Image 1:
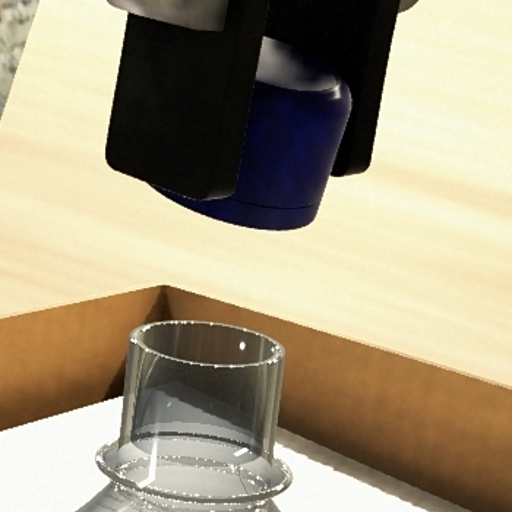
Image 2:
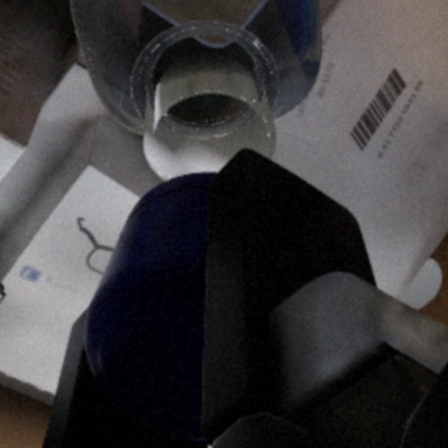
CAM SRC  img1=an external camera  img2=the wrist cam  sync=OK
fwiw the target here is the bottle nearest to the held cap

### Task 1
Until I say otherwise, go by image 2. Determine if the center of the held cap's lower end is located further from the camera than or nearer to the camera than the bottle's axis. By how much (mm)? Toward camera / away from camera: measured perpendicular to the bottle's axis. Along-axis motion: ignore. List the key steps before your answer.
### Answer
Image 2: leading end at [217, 255], bottle at [210, 143]
Image 1: leading end at [224, 187], bottle at [207, 343]
Let g be the gap along the axis, d the offset away from image 2's camera, and s the offset to the right in image 2
s ≈ -0.2 mm
In image 2 it looks 17.6 mm out along the axis: 0.57 g + 0.82 d = 17.6
In image 1 it looks 25.0 mm out along the axis: 0.96 g + 0.29 d - 0.02 s = 25.0
Solving: g = 24.8 mm, d = 4.3 mm
So: further, 4.3 mm
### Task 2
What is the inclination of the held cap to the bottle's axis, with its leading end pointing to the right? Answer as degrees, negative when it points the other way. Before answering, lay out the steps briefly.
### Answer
Leading end at [217, 255]
20 mm back along its center line: [196, 357]
If it were straight, that would be at [227, 371]
The difference has a component of 29.2 px to the left
At about 7.93 px/mm, that's 29.2 / 7.93 = 3.7 mm
Its tail end leans asin(3.7 / 20) = 11° that way, so its leading end points to the right
So: 11
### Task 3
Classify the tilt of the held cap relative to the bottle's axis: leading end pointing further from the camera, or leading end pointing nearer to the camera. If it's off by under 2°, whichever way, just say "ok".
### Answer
further
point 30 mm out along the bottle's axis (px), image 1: [227, 162]
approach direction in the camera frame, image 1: [-0.10, 0.94, 0.31]
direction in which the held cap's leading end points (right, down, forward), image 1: [-0.28, 0.86, 0.42]
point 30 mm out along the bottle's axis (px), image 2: [220, 261]
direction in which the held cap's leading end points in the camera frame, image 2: [0.14, -0.38, 0.91]
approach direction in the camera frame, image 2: [-0.05, -0.49, 0.87]
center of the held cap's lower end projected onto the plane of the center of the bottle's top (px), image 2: [210, 160]
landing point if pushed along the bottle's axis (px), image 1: [207, 336]
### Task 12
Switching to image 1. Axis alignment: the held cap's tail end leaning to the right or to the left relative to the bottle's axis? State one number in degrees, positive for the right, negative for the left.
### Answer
11
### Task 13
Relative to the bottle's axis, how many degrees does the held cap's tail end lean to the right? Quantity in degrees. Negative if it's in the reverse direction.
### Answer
11
